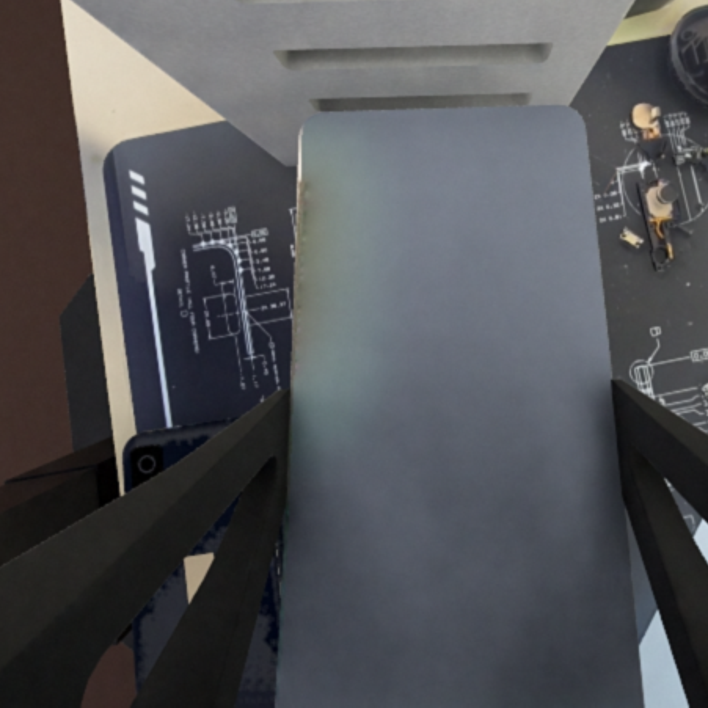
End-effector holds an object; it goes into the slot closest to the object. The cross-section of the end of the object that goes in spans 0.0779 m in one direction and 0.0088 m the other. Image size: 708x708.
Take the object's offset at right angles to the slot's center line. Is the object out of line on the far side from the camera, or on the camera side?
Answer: On the camera side, 4.4 mm.

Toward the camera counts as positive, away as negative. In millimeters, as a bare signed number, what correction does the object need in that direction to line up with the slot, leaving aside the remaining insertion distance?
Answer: -4.4

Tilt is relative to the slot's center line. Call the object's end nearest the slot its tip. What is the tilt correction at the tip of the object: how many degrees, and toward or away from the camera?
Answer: 7° toward the camera

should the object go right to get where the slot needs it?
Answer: no

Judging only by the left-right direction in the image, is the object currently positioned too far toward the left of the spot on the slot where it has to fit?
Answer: No
